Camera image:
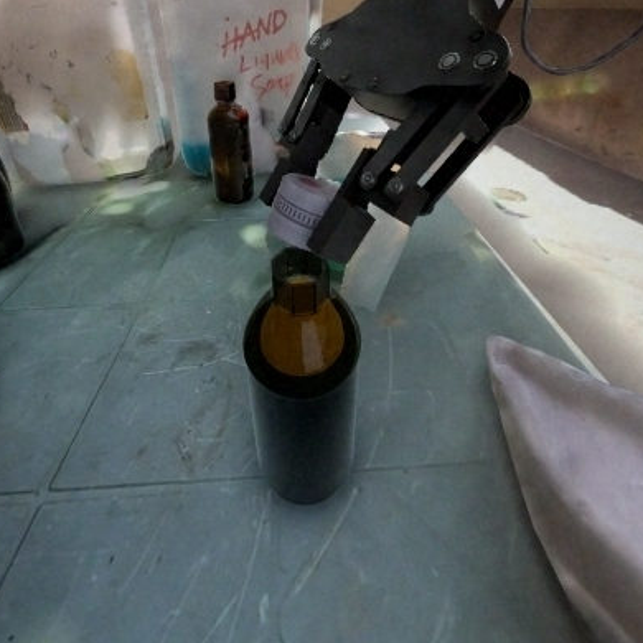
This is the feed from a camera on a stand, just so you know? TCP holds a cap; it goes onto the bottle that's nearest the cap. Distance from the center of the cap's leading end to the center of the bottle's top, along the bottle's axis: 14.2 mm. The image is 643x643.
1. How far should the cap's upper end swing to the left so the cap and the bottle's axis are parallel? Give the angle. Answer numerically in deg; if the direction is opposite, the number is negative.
22
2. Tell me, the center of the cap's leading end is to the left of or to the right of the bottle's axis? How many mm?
1.4 mm right
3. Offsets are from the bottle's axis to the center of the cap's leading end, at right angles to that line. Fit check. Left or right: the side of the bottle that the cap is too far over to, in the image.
Right
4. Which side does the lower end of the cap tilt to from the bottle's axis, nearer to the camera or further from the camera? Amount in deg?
14° nearer
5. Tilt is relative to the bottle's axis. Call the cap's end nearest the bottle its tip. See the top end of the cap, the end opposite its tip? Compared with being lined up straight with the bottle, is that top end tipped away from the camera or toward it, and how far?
Away from the camera, 14 degrees.
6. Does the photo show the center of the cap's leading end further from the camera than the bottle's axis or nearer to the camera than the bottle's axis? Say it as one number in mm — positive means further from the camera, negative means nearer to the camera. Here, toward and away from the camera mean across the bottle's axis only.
0.8
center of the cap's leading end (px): (302, 232)
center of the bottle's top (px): (300, 264)
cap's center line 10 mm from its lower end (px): (311, 208)
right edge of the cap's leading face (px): (338, 244)
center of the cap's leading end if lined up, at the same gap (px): (299, 233)
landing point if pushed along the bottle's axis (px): (303, 262)
